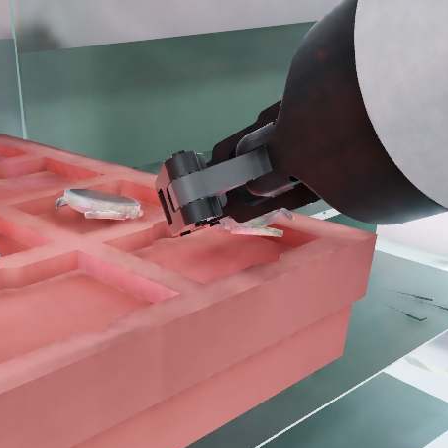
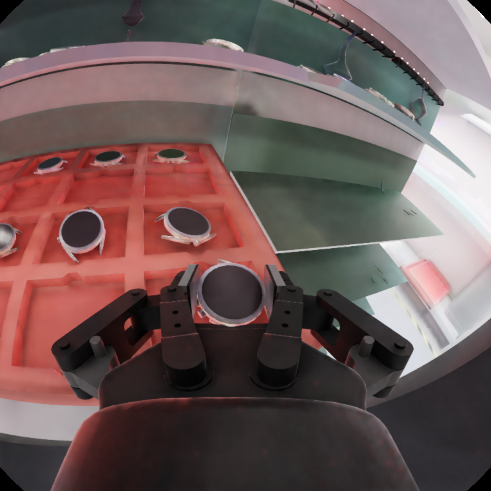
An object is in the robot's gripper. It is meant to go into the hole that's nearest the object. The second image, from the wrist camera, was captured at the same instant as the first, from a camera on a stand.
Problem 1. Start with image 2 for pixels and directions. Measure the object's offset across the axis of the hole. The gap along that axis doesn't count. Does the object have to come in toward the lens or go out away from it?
in
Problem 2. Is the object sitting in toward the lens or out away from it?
out
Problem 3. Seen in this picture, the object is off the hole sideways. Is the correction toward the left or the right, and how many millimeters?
Toward the left, 12 mm
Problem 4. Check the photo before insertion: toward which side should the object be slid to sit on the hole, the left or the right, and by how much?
The left, 12 mm
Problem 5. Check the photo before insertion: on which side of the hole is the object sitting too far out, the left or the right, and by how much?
The right, 12 mm
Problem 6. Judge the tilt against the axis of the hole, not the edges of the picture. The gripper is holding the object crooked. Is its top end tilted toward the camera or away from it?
toward
